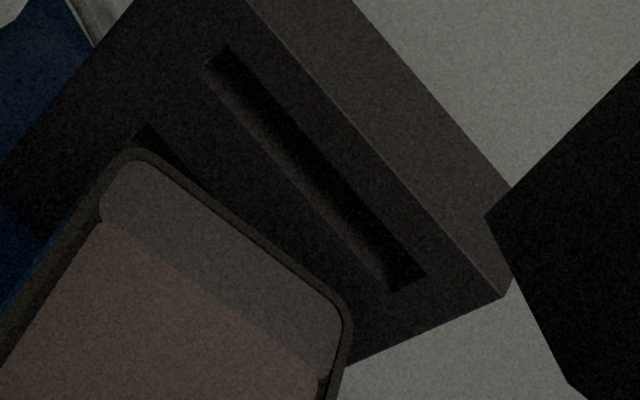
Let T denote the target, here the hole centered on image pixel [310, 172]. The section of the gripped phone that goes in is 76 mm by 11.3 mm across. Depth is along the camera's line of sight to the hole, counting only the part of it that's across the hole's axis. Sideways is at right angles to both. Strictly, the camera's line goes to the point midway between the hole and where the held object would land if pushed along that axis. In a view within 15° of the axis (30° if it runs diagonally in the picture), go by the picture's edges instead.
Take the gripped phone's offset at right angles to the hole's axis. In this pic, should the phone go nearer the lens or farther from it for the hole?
Nearer

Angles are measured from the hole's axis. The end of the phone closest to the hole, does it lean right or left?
It leans left.

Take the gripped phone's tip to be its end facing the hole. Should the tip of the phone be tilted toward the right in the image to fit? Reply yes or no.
yes

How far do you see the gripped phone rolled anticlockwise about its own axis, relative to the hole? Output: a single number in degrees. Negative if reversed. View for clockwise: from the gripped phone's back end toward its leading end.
0.7

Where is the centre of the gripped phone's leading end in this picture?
(237, 235)

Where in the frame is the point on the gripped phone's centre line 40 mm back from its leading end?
(179, 362)

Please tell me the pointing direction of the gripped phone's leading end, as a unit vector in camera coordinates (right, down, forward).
[0.21, -0.56, 0.81]

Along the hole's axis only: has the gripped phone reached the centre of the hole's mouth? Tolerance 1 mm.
no

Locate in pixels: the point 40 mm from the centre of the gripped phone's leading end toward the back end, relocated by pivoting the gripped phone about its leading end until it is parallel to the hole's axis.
(137, 340)

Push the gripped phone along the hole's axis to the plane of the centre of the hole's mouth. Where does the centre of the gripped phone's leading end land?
(273, 198)
